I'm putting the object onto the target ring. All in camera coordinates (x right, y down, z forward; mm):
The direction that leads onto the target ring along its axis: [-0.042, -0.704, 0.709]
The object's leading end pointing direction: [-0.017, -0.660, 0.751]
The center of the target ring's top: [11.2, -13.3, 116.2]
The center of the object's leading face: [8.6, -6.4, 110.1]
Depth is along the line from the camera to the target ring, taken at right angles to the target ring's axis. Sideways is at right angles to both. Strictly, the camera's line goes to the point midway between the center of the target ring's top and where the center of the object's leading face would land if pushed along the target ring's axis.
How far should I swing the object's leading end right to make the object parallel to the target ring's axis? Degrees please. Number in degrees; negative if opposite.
-0.8
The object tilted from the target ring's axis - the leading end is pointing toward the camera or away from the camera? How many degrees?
3.7° away
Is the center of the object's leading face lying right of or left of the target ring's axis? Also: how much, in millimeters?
3 mm left
